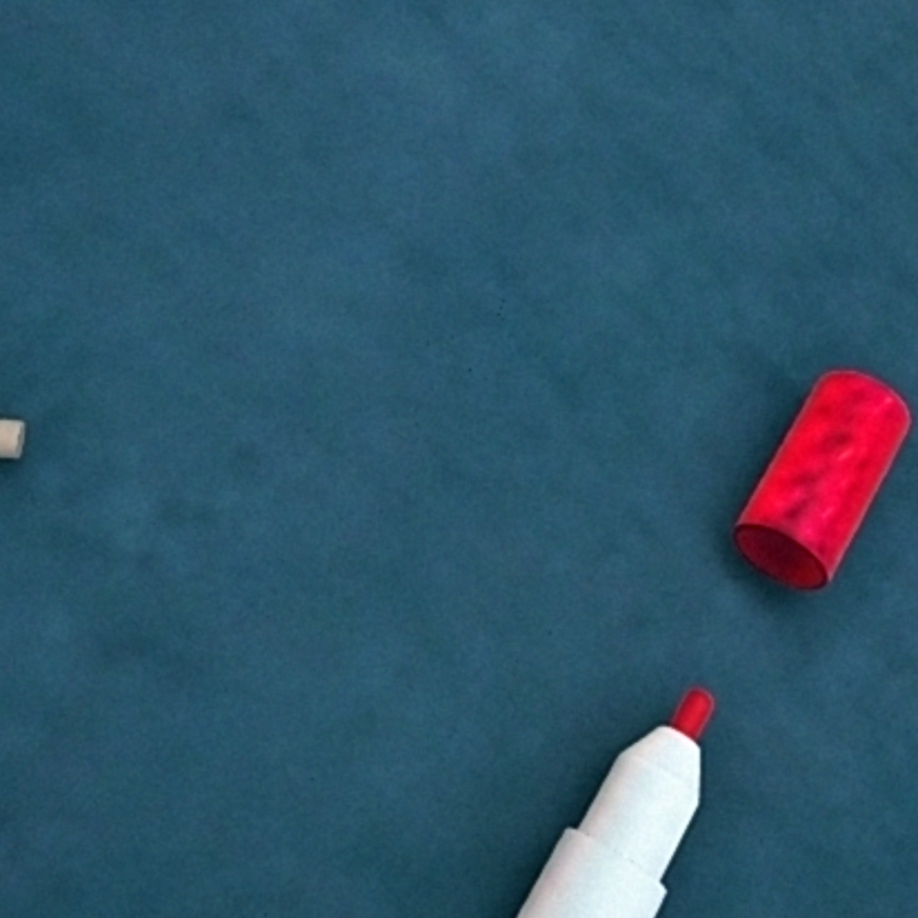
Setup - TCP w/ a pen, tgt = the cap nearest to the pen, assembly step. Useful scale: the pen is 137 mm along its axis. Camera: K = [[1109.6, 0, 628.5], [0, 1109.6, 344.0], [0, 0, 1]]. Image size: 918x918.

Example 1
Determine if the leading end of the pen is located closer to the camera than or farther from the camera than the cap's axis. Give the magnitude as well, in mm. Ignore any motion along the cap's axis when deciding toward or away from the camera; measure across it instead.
0 mm

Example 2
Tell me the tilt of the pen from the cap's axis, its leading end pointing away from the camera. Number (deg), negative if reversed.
-1

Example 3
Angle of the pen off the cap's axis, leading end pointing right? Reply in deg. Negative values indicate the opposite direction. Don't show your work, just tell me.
-1

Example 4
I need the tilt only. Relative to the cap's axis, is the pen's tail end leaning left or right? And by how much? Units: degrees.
1 degree right
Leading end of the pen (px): (704, 692)
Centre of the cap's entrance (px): (779, 558)
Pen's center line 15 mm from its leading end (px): (650, 793)
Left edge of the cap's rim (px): (738, 535)
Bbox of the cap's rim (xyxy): [737, 529, 822, 587]
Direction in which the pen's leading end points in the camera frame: [0.49, -0.72, 0.49]
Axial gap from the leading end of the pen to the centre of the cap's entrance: 23 mm
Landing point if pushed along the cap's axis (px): (778, 556)
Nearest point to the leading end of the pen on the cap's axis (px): (705, 694)
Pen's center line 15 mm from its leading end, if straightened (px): (649, 792)
